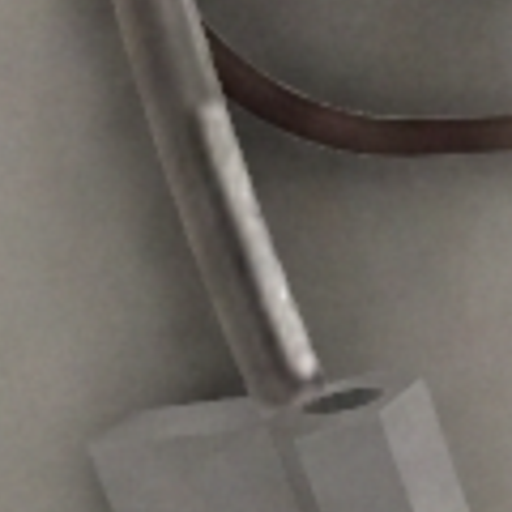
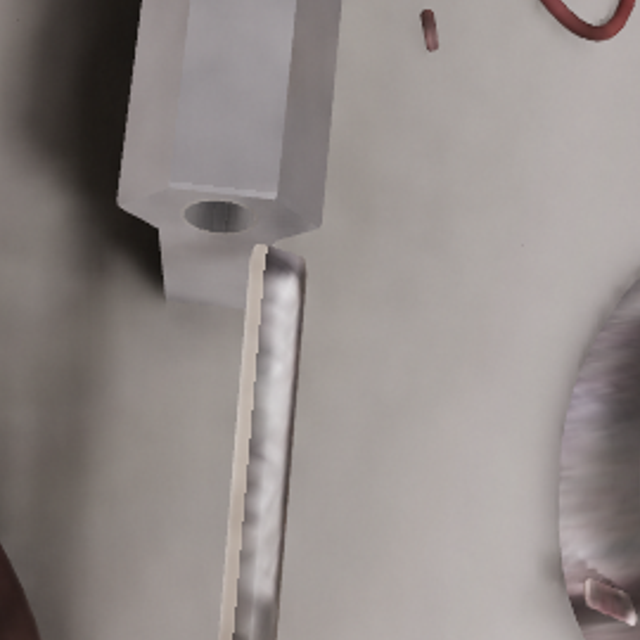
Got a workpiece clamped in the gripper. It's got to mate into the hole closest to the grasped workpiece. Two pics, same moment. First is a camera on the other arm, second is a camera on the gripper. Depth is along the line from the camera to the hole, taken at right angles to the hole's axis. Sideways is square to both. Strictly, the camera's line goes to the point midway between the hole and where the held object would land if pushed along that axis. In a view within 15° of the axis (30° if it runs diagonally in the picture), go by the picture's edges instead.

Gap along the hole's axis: 1.6 mm
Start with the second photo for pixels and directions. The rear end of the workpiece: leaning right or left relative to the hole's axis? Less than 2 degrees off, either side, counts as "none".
none
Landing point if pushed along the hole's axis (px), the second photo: [280, 229]
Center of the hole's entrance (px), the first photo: [341, 400]
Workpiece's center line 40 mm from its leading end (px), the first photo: [169, 59]
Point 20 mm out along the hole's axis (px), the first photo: [289, 230]
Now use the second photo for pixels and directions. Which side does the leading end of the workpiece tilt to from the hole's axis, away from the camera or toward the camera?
Toward
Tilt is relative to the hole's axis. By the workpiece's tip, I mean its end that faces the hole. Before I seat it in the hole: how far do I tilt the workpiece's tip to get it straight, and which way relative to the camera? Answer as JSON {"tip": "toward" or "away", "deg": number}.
{"tip": "away", "deg": 4.6}
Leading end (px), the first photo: [296, 411]
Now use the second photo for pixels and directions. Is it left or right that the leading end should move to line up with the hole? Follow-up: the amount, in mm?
Left, 6.1 mm
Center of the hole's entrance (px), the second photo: [219, 217]
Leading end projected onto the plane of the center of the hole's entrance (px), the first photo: [300, 425]
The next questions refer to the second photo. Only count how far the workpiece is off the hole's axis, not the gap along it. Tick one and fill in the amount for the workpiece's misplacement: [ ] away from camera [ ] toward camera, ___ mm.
Away from camera, 2.0 mm
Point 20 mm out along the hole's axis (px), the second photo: [197, 419]
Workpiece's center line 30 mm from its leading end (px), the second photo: [253, 551]
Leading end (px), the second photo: [278, 244]
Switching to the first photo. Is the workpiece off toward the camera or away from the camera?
toward the camera
